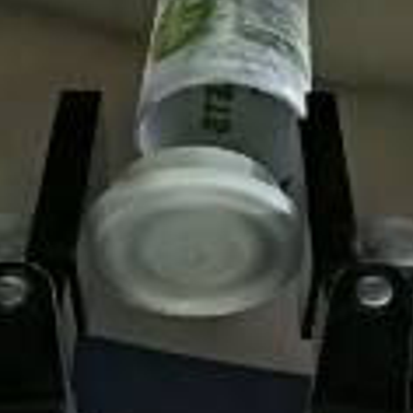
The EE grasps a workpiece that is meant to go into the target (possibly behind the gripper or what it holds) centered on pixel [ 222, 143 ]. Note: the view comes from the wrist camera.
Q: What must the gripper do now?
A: Swing the workpiece's rear end 3.6 degrees left, pivoting on its leading end. Move the workpiece 3.5 mm right and 4.3 mm towards the camera. Then push it straight in.
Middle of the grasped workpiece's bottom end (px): x=195, y=204
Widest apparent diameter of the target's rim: 168 px
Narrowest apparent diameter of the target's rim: 115 px
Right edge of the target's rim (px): x=306, y=149
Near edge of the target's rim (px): x=228, y=81
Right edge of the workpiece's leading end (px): x=280, y=206
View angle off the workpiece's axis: 49.4 degrees
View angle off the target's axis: 45.5 degrees
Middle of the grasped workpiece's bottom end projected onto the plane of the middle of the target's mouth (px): x=200, y=159
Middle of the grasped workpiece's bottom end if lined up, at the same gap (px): x=218, y=188
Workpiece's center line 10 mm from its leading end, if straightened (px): x=190, y=251
